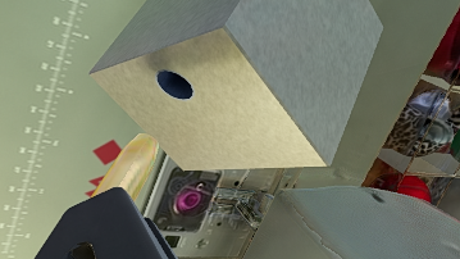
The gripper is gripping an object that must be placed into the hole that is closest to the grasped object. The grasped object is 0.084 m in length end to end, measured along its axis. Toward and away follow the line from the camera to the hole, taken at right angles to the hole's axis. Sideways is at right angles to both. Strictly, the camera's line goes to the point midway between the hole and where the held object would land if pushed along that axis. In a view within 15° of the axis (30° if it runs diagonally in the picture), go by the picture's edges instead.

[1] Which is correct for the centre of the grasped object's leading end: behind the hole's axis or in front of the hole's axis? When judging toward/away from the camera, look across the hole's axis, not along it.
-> Behind

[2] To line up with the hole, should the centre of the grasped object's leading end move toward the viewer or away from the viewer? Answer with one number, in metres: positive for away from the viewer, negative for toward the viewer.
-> -0.0043
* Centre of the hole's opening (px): (174, 85)
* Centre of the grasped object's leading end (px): (149, 138)
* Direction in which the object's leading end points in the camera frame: [0.42, -0.74, 0.53]
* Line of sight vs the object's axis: 61°
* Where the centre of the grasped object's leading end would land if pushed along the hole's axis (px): (176, 97)
